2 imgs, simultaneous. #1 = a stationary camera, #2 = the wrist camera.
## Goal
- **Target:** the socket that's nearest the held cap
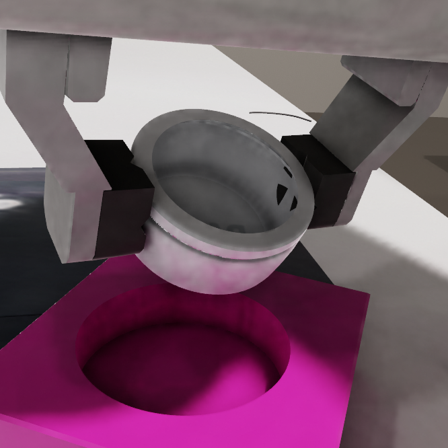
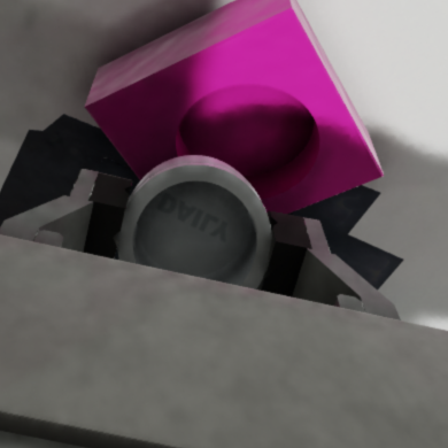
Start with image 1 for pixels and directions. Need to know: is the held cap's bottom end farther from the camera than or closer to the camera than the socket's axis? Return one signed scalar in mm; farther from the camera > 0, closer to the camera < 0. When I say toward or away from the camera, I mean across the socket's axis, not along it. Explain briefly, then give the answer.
Image 1: leading end at [201, 228], socket at [186, 338]
Image 2: leading end at [193, 219], socket at [247, 145]
Let g be the gap along the axis, d the offset away from image 1's camera, and s the offset to the right in image 1
s ≈ 1.3 mm
In image 1 it looks 24.7 mm out along the axis: 0.8 g + 0.6 d = 24.7
In image 2 it looks -17.1 mm across the axis (right is positive): -0.72 d - 0.7 s = -17.1
Solving: g = 14.0 mm, d = 22.5 mm
Final answer: 22.5
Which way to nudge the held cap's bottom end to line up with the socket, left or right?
Left
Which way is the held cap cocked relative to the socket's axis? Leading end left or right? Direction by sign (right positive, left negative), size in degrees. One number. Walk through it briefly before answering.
Leading end at [201, 228]
10 mm back along its center line: [214, 200]
If it were straight, that would be at [204, 188]
The difference has a component of 11.0 px right
At about 4.55 px/mm, that's 11.0 / 4.55 = 2.4 mm
Its rear end leans asin(2.4 / 10) = 14° that way, so its leading end points left
Final answer: -14
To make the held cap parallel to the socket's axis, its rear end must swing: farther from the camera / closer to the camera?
Farther
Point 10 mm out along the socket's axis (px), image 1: [189, 296]
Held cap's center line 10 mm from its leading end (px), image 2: [194, 231]
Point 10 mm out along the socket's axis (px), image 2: [248, 167]
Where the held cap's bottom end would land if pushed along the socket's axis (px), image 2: [194, 186]
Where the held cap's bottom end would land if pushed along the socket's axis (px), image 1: [196, 280]
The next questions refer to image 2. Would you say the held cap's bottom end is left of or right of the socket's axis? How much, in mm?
16.0 mm left
